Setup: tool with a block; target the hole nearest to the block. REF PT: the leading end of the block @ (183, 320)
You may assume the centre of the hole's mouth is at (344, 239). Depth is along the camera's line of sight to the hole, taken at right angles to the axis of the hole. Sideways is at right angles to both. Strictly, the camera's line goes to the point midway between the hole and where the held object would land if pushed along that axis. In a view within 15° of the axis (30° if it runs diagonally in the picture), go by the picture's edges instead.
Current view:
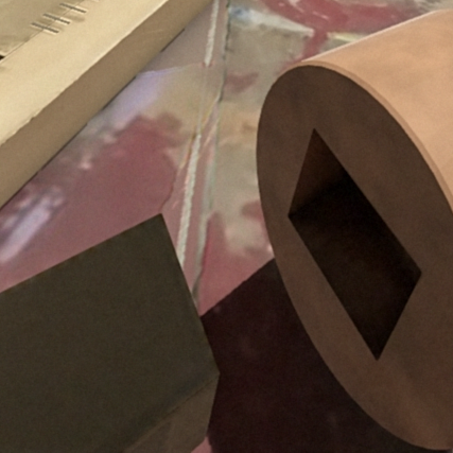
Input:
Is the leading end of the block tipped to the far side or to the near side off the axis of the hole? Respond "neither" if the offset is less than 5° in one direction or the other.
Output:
neither
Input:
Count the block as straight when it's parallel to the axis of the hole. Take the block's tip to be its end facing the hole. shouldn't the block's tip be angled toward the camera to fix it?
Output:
no
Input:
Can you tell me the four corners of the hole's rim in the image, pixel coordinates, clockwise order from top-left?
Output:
(313, 126), (422, 272), (377, 362), (287, 216)
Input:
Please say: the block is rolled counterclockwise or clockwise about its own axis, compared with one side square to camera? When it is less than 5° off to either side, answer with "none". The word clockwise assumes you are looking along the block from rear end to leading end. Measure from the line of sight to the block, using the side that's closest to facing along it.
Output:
Counterclockwise
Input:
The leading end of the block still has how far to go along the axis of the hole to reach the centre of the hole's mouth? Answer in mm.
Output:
20.8 mm
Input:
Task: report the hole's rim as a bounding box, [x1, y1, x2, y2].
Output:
[287, 126, 422, 362]
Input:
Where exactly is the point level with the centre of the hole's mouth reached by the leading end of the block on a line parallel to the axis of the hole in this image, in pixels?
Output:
(311, 230)
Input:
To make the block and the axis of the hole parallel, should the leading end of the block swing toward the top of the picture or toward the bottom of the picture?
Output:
Up
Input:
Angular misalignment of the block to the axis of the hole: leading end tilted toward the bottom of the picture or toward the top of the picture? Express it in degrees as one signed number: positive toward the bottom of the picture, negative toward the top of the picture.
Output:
2
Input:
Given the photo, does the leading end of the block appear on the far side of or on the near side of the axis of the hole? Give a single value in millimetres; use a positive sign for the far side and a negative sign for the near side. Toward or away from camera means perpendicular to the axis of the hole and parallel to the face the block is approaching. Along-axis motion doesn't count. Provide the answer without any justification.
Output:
9.2
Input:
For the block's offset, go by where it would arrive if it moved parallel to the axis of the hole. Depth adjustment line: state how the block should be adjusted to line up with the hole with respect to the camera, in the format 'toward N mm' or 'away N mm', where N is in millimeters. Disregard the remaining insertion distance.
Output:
toward 9.2 mm
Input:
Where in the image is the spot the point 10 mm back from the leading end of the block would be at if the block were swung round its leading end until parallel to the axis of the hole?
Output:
(96, 382)
